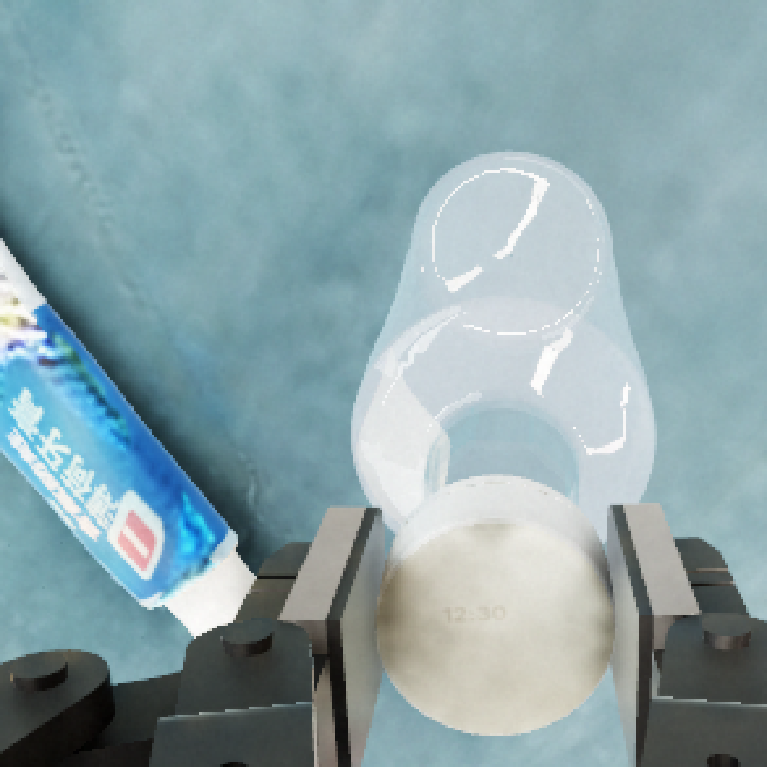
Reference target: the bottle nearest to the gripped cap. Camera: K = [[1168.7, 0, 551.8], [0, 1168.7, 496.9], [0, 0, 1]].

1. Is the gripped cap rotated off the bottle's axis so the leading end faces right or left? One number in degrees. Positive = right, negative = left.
0

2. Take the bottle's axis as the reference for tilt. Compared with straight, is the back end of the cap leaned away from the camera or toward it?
Toward the camera
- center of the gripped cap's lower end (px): (497, 578)
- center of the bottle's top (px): (500, 511)
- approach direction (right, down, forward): [-0.01, -0.44, 0.90]
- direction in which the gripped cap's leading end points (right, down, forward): [-0.03, -0.35, 0.94]
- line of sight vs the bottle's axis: 27°
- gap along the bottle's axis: 2.15 cm
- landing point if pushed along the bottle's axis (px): (501, 510)
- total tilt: 6°
